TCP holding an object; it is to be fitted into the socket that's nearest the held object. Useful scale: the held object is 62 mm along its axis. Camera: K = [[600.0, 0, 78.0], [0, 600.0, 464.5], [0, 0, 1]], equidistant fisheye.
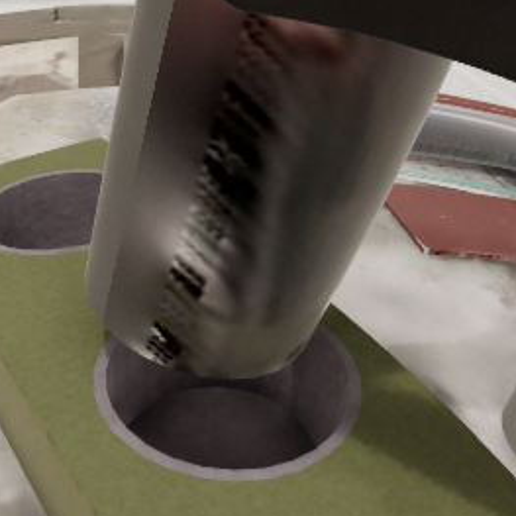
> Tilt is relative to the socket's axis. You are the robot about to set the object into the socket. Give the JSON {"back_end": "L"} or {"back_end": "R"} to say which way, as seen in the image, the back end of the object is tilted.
{"back_end": "R"}
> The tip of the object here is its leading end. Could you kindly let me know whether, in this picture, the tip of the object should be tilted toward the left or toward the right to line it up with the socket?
The tip should be tilted toward the right.
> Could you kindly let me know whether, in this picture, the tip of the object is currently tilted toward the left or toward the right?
The tip is tilted toward the left.
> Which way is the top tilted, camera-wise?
Toward the camera.
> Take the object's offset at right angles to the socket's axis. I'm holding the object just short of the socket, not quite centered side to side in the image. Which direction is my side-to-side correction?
Rightward.
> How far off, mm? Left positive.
5.1 mm
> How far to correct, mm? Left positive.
-5.1 mm
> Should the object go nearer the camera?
Yes
